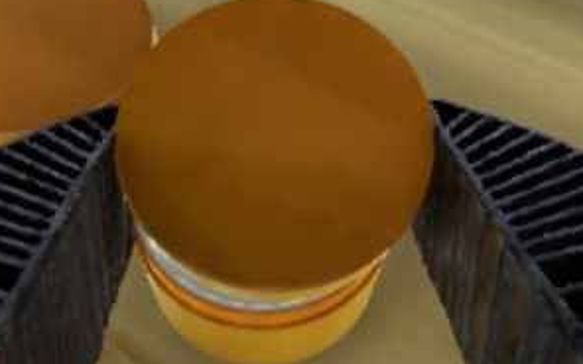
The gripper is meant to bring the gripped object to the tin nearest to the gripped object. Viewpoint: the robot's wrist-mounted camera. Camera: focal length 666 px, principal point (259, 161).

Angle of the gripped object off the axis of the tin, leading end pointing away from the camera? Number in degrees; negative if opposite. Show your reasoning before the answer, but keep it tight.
If it were straight, the gripped object would be seen about 35° from end-on
It's seen about 20° from end-on
Its upper end leans 35 - 20 = 15° toward the camera, so its leading end points away from the camera
So: 15
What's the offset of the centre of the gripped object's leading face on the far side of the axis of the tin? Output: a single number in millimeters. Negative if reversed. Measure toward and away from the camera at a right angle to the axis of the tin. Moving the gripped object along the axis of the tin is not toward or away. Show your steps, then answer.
Leading end at (273, 154), tin at (262, 187)
Gap along the axis ≈ 11.1 mm
Pushed straight on, it lands at (273, 187)
Its miss has a component of 0.0 px toward the camera
Scale that way ≈ 4.45 px/mm
Offset = 0.0 / 4.45 = 0.0 mm
So: 0.0
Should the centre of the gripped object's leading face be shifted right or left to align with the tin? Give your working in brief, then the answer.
Leading end at (273, 154), tin at (262, 187)
Gap along the axis ≈ 11.1 mm
Pushed straight on, it lands at (273, 187)
Its miss has a component of 10.9 px right
Scale that way ≈ 5.23 px/mm
Offset = 10.9 / 5.23 = 2.1 mm
So: left
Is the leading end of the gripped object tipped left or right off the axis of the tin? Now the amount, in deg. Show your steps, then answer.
Leading end at (273, 154)
10 mm back along its center line: (273, 133)
If it were straight, that would be at (274, 119)
The difference has a component of 0.6 px left
At about 6.1 px/mm, that's 0.6 / 6.1 = 0.1 mm
Its upper end leans asin(0.1 / 10) = 1° that way, so its leading end points right
So: 1 degree right
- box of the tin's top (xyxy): [130, 87, 393, 311]
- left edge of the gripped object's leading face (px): (127, 153)
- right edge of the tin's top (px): (394, 187)
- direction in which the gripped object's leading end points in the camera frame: [0.02, 0.33, 0.94]
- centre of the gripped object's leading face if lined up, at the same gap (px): (261, 153)
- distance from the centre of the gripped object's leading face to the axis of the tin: 2.1 mm
